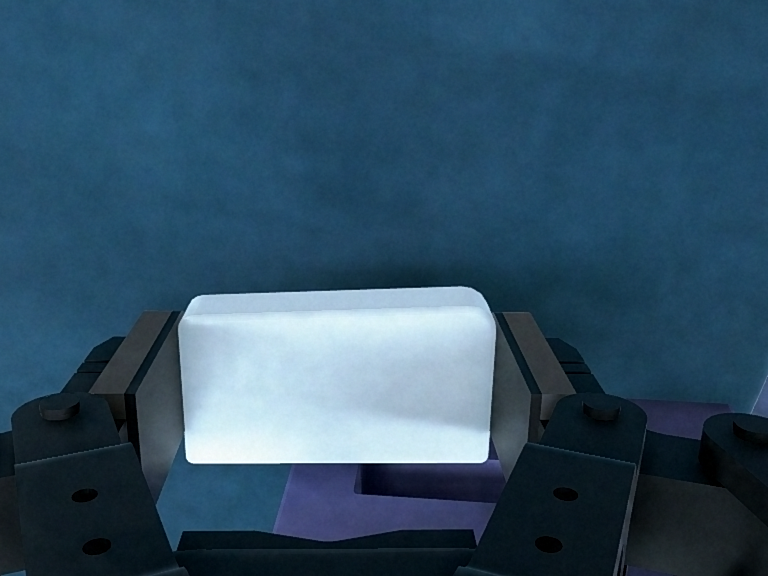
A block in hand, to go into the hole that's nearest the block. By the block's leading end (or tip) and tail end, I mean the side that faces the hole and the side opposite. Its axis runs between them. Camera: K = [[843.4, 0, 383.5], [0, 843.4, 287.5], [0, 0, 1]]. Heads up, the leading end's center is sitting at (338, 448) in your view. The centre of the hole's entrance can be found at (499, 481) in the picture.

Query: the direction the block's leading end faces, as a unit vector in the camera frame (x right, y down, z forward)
[-0.02, 0.94, 0.33]

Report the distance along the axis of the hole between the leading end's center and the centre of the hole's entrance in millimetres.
9.3 mm

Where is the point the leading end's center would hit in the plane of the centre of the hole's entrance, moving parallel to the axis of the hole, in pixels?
(339, 485)

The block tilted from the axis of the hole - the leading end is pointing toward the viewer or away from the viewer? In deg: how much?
Toward, 9 deg

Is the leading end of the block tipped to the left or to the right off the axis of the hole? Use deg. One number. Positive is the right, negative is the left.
-1

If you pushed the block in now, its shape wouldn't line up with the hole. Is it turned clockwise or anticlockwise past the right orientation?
It's turned anticlockwise past it.

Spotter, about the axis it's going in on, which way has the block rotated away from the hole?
Counterclockwise

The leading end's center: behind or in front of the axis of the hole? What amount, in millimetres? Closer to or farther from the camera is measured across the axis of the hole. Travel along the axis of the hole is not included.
In front, 3.0 mm

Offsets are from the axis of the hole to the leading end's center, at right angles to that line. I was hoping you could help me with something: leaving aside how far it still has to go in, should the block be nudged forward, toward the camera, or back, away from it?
back

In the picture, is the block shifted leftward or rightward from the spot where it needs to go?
It's shifted leftward.
